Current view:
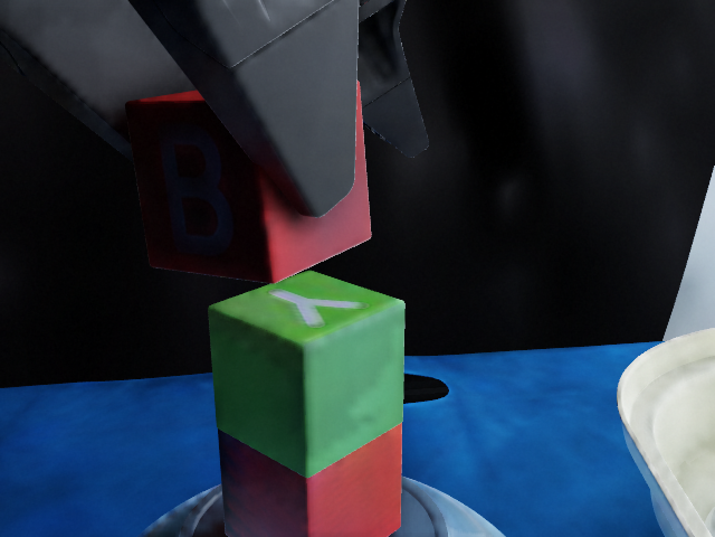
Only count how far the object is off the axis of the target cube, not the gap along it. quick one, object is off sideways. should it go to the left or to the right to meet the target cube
to the right
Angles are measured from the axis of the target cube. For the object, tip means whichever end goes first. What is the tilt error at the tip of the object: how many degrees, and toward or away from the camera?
4° toward the camera
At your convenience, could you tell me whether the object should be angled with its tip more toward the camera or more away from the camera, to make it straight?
Away
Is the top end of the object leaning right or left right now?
Left
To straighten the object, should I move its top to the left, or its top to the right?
Top to the right
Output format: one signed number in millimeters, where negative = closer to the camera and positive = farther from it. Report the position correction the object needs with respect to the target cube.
14.4
